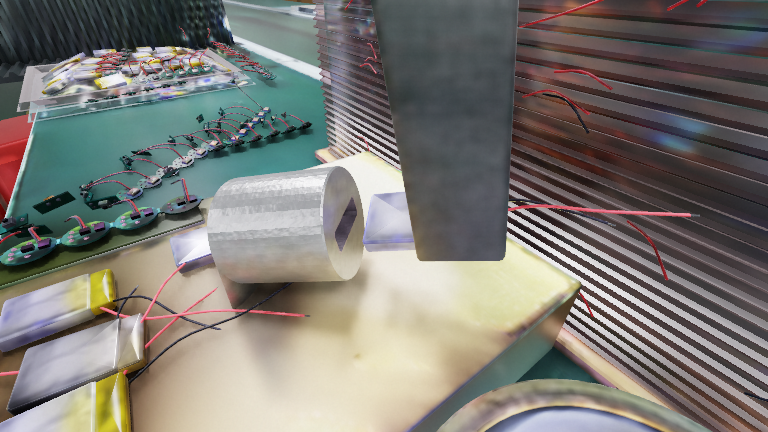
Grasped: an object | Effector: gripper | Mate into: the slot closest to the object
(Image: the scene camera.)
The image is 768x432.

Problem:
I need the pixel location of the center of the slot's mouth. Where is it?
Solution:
[346, 222]
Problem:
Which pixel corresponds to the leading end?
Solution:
[368, 221]
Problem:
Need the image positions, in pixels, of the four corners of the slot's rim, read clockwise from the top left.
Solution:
[352, 195], [357, 213], [340, 253], [333, 234]
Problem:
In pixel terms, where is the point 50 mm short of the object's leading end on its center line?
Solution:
[544, 210]
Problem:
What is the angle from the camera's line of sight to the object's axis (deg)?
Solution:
72 degrees
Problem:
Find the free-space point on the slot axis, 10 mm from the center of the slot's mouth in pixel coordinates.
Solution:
[376, 220]
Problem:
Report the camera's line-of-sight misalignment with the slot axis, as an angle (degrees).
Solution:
69 degrees
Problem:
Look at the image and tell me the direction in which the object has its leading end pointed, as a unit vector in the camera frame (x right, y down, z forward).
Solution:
[-0.96, 0.06, 0.26]
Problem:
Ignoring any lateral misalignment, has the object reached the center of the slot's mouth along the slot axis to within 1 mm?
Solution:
No
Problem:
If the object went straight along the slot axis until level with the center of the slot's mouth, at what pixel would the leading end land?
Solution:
[343, 223]
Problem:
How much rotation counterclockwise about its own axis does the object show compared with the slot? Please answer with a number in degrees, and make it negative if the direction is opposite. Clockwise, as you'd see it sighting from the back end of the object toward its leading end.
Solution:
16
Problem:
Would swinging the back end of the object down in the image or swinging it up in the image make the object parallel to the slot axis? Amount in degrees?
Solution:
0 degrees
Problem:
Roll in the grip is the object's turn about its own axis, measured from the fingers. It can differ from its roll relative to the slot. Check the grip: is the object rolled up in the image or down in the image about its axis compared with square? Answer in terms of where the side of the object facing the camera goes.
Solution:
Down
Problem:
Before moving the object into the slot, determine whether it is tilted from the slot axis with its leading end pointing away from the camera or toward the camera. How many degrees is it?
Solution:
0 degrees
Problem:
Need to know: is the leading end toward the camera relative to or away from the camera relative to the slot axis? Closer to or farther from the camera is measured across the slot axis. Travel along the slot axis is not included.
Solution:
Toward
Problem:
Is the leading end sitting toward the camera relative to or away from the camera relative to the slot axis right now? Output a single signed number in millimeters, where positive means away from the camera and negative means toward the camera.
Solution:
-2.7
